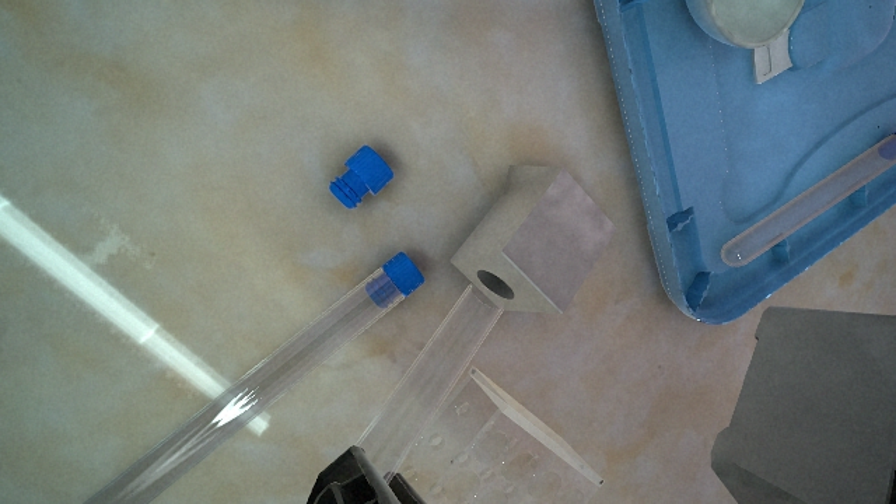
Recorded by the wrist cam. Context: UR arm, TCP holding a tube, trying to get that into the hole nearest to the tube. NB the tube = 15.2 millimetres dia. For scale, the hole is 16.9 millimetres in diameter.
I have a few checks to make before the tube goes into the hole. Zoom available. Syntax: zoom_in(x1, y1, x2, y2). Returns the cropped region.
zoom_in(390, 220, 620, 450)
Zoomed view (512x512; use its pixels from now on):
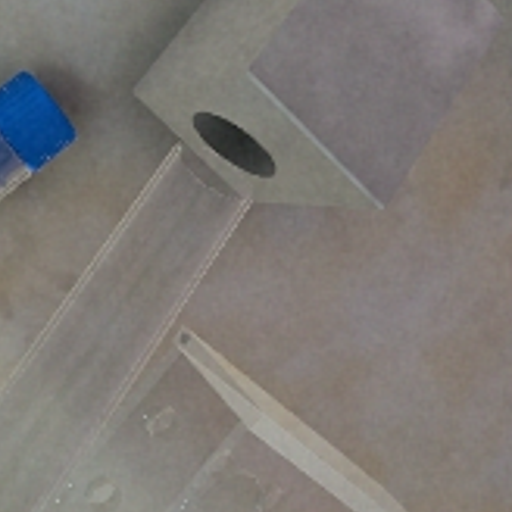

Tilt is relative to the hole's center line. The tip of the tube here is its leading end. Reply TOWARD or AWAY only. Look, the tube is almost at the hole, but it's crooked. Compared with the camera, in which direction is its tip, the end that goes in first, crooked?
AWAY

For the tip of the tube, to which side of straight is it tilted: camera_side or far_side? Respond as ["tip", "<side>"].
["tip", "far_side"]

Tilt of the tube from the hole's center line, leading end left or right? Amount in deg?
1 deg left

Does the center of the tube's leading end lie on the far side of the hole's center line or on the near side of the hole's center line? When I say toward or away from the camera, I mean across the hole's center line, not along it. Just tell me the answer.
near side

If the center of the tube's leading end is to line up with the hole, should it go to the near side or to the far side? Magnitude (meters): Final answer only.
0.0058 m to the far side

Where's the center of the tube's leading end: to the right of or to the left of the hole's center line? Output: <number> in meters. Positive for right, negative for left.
+0.0001
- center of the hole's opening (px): [233, 145]
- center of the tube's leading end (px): [213, 172]
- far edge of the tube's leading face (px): [204, 185]
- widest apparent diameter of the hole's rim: 101 px
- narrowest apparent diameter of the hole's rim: 34 px
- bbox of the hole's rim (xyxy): [191, 112, 276, 177]
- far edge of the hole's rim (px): [223, 158]
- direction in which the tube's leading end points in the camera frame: [0.57, -0.73, 0.39]
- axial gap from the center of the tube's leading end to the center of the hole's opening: 0.0079 m
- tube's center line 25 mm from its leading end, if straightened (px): [121, 300]
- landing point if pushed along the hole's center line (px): [240, 135]
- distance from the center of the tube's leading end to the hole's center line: 0.0058 m
